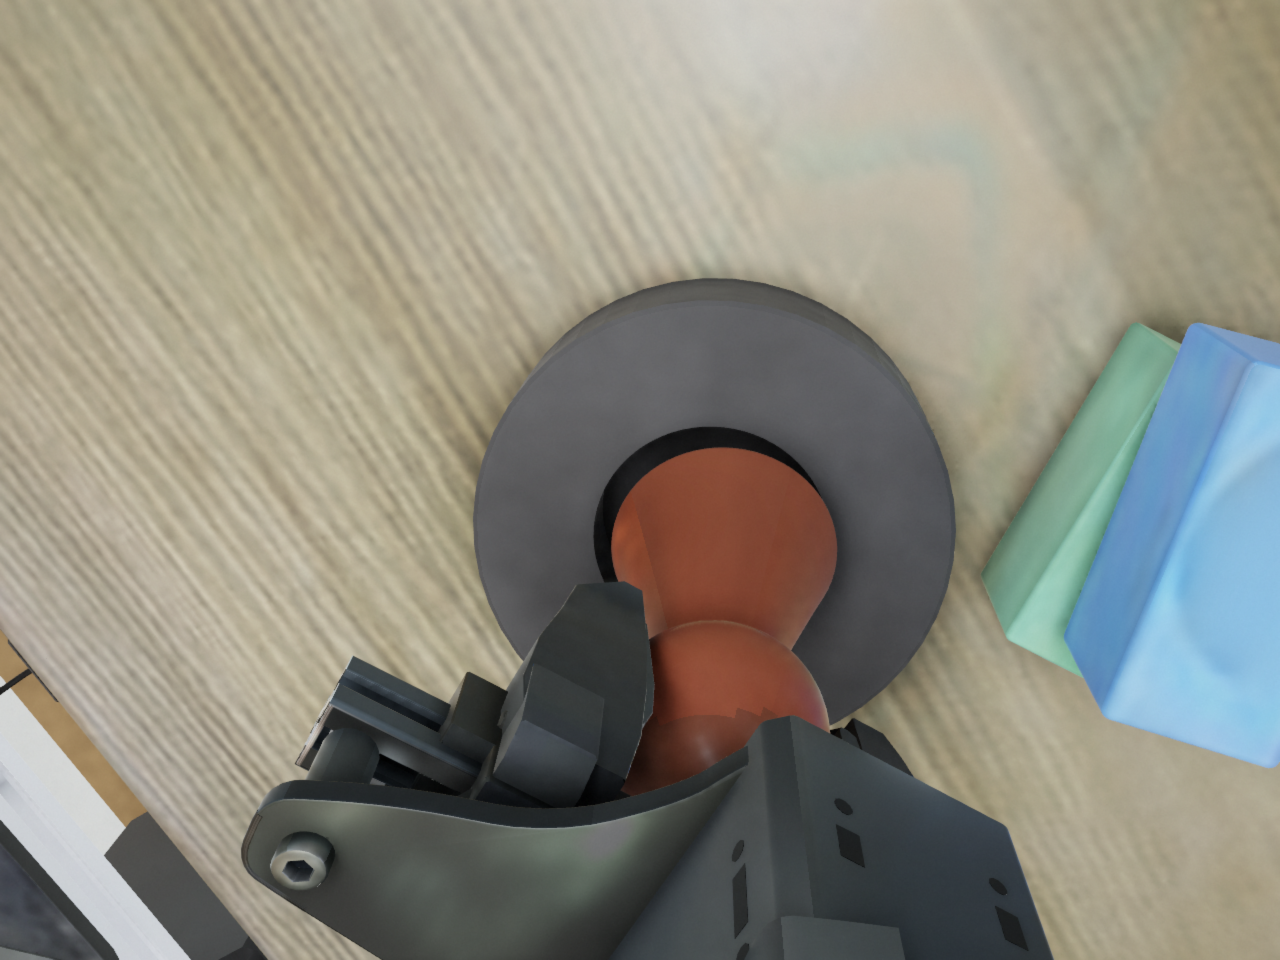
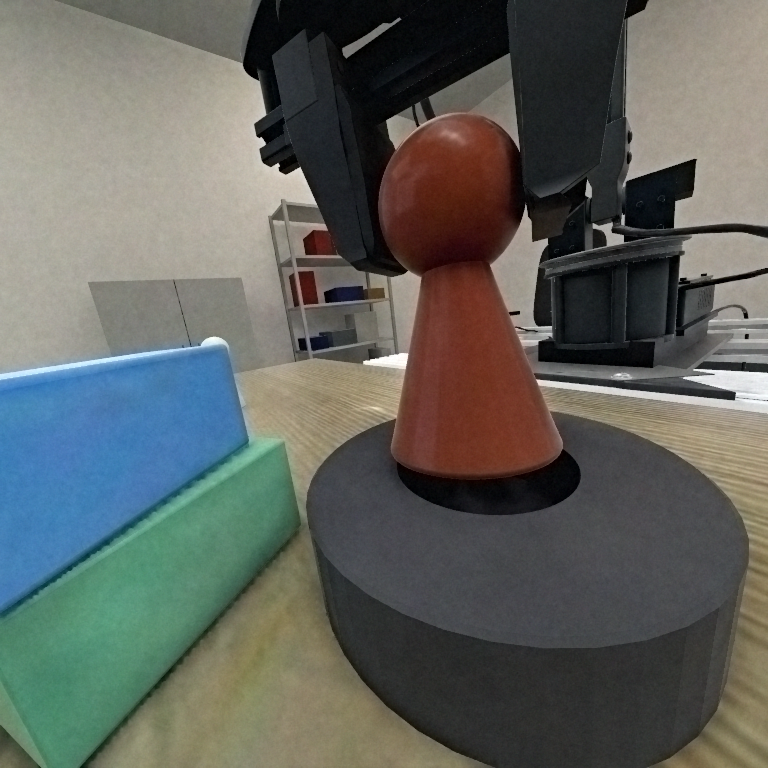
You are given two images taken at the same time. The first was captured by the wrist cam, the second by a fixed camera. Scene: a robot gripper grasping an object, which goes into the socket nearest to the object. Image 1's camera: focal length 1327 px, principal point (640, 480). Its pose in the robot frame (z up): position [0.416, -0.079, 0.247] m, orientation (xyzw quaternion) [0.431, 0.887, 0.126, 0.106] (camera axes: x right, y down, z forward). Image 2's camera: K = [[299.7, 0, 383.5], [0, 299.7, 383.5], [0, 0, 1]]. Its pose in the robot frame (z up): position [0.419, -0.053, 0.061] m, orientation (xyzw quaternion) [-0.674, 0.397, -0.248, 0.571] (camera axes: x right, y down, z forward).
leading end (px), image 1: (723, 547)
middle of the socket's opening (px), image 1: (710, 540)
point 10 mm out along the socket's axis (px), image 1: (709, 560)
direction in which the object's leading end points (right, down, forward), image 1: [0.08, -0.42, 0.90]
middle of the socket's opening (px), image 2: (480, 459)
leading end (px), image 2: (470, 446)
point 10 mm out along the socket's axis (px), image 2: (478, 422)
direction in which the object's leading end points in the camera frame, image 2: [0.12, 0.99, 0.11]
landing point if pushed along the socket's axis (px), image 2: (471, 461)
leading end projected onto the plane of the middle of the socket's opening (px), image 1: (724, 538)

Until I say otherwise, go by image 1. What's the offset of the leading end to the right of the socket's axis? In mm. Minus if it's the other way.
2.4

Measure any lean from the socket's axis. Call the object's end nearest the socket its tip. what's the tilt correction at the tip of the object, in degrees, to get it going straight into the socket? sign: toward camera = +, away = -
-6.5°

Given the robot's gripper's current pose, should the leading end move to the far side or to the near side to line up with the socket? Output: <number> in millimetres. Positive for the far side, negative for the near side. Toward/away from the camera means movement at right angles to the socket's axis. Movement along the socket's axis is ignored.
0.5

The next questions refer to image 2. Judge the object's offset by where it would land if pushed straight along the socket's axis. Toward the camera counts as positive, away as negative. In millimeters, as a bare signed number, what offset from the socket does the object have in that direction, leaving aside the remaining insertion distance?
1.1

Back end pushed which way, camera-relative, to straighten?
Toward the camera.

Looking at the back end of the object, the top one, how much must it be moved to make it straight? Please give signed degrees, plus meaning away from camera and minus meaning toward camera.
-6.2°
